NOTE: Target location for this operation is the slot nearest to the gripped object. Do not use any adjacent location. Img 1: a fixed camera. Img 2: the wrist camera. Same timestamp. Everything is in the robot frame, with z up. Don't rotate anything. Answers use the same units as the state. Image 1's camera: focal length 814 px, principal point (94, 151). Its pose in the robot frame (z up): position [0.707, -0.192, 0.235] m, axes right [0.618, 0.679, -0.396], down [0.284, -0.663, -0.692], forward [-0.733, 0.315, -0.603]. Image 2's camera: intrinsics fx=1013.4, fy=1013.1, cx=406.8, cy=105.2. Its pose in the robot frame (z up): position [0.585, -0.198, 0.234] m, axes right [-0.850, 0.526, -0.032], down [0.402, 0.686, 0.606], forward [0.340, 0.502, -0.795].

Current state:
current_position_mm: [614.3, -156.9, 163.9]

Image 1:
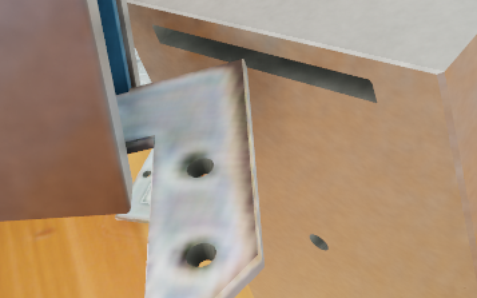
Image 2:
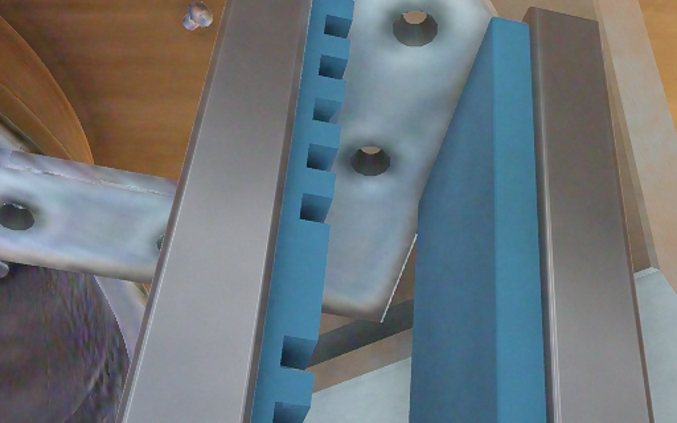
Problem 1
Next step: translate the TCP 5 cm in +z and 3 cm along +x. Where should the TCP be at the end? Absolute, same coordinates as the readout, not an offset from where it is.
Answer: [644.3, -156.9, 213.9]
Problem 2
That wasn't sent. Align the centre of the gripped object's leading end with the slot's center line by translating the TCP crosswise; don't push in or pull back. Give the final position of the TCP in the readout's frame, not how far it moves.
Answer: [614.5, -156.9, 163.8]
